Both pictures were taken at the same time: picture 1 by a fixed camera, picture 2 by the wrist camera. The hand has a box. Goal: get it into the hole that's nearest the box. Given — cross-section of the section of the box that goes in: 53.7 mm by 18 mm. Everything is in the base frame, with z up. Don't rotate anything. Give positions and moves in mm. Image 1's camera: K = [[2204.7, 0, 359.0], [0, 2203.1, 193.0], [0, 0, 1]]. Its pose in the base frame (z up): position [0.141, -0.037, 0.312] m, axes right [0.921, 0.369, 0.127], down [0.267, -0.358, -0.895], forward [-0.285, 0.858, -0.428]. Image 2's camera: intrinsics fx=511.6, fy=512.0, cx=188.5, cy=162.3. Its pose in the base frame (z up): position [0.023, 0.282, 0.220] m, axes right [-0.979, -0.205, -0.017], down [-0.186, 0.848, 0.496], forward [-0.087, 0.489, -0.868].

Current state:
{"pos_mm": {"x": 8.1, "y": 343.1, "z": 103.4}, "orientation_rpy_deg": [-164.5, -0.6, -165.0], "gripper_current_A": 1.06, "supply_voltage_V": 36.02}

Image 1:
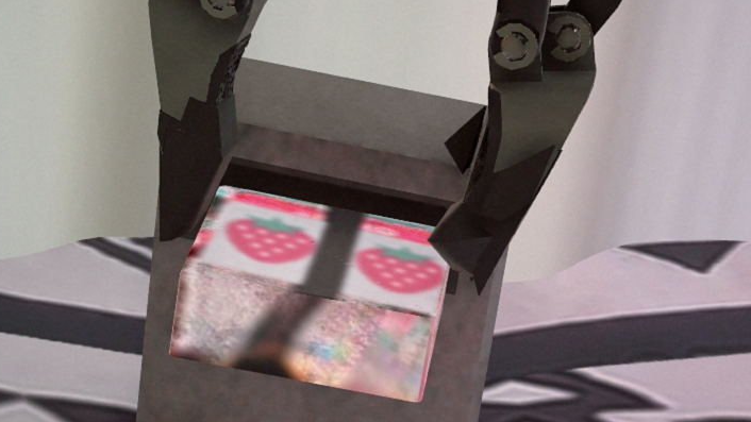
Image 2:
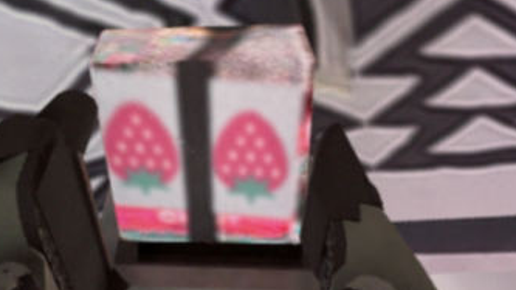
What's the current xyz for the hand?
{"x": 8.1, "y": 343.1, "z": 103.4}
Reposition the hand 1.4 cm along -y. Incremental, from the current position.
{"x": 0.0, "y": -14.0, "z": 0.0}
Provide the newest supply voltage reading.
36.02 V
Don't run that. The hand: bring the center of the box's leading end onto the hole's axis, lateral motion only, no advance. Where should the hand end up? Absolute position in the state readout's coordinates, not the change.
{"x": 4.1, "y": 342.4, "z": 105.3}
